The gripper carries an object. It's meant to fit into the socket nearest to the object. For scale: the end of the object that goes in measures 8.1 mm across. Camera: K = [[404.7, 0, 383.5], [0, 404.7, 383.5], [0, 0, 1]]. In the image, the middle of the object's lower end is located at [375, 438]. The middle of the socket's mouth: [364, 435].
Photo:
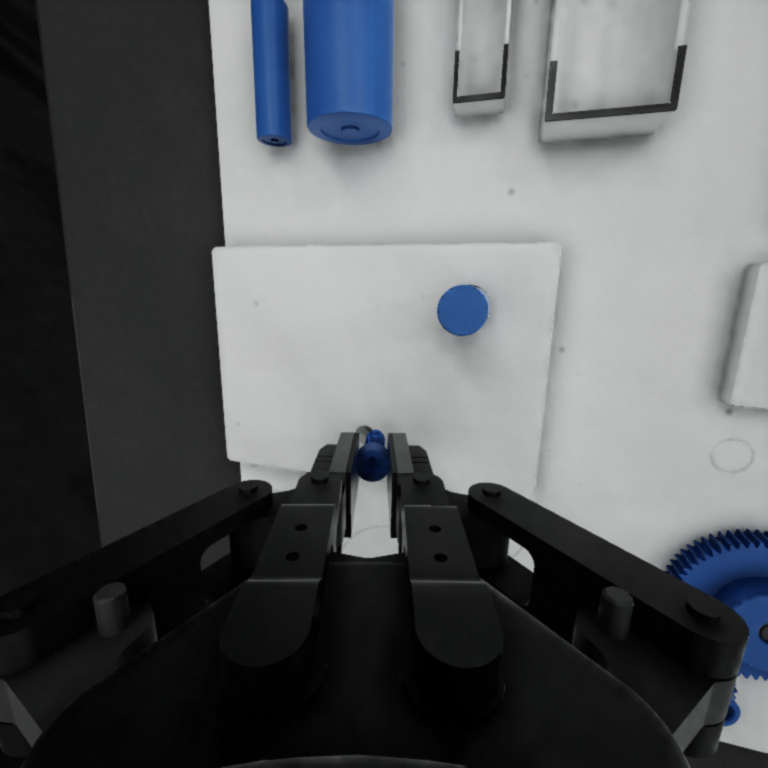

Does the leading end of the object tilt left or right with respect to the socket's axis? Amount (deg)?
left, 14 degrees
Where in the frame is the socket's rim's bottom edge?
[364, 444]
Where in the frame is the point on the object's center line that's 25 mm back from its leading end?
[372, 462]
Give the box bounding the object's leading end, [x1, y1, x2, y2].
[366, 429, 385, 447]
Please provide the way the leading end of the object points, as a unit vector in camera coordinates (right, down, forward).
[0.02, -0.23, 0.97]
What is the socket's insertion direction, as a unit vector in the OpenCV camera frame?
[0.27, -0.21, 0.94]
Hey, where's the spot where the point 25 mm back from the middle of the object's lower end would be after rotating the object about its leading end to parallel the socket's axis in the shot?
[356, 461]
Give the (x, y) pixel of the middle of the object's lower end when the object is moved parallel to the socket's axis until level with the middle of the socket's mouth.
[381, 431]
